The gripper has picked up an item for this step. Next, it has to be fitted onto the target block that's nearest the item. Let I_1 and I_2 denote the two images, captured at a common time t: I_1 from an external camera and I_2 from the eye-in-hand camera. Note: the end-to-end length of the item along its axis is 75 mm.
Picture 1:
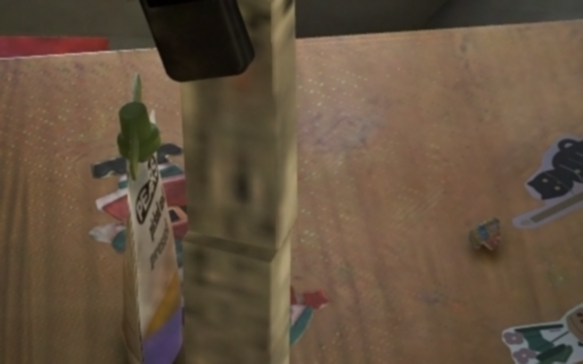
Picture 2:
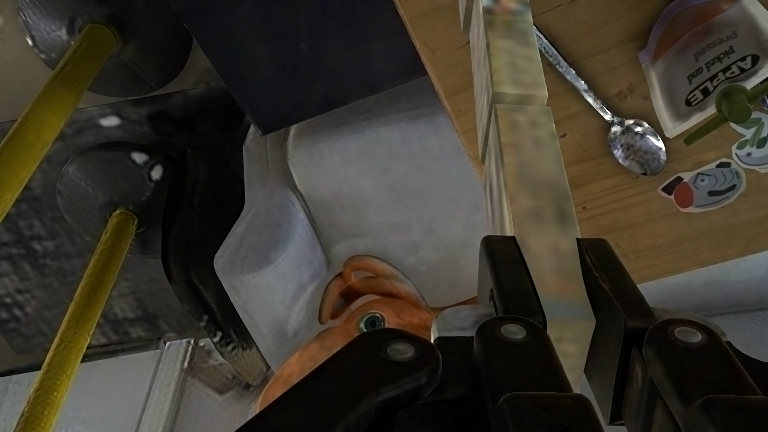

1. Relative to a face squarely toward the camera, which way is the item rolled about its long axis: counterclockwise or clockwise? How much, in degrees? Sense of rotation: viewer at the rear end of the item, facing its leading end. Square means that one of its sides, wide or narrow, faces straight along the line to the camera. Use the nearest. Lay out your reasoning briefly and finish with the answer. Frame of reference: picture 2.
Across its leading end, its midline runs from (487,142) to (543,144)
Square to the camera, that would run from (487,148) to (543,138)
So it's rolled about 15° clockwise
Answer: clockwise, 15 deg

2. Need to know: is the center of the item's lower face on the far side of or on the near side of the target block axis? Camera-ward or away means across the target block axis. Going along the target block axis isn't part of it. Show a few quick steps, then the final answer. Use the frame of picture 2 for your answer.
Picture 2: leading end at (515,143), target block at (512,131)
Picture 1: leading end at (243,224), target block at (236,233)
Let g be the gap along the axis, d the offset away from picture 2's camera, and s the offset to the right in picture 2
s ≈ 0.2 mm
In picture 2 it looks 3.3 mm out along the axis: 0.59 g + 0.81 d = 3.3
In picture 1 it looks 2.5 mm out along the axis: 0.77 g - 0.07 d + 0.63 s = 2.5
Solving: g = 3.2 mm, d = 1.7 mm
Answer: far side

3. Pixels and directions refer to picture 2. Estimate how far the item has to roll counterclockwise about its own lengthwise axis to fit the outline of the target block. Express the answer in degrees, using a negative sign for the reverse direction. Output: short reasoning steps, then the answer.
Across its leading end, its midline runs from (487,142) to (543,144)
Matched to the target block, that would run from (487,141) to (542,145)
So it's rolled about 1° counterclockwise
Answer: -1

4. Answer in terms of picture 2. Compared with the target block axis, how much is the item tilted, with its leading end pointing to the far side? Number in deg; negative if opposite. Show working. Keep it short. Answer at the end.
If it were straight, the item would be seen about 37° from end-on
It's seen about 35° from end-on
Its rear end leans 37 - 35 = 2° to the near side, so its leading end points to the far side
Answer: 2

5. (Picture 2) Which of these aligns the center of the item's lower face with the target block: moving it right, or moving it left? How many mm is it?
left, 0.2 mm

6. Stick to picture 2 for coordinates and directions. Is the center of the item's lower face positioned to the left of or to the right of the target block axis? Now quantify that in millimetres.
right, 0.2 mm
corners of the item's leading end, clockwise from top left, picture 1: (208,197), (298,216), (278,251), (187,232)
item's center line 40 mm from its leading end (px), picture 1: (237,98)
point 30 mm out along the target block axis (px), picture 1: (234,141)
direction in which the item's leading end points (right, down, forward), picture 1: [0.02, 0.79, 0.61]
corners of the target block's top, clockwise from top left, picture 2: (491,90), (549,94), (532,169), (479,166)
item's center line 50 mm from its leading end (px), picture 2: (535,272)
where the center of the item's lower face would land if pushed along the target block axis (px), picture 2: (514,136)
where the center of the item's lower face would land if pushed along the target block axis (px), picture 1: (243,233)
